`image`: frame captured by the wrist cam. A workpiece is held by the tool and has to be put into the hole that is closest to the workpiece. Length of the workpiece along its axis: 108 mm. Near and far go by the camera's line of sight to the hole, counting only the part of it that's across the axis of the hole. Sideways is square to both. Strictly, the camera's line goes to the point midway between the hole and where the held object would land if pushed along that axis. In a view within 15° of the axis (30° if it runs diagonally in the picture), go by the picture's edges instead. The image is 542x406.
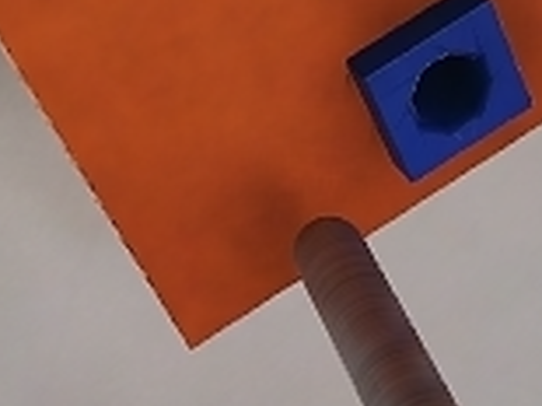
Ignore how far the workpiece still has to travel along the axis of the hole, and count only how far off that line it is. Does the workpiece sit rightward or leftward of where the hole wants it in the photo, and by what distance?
Leftward, 21.3 mm
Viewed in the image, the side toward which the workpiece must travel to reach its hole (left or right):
Right
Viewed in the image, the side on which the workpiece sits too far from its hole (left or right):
Left
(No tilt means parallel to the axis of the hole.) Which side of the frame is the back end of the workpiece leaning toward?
Left
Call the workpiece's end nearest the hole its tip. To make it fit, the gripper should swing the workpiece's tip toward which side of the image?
Left
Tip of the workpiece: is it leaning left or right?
Right.
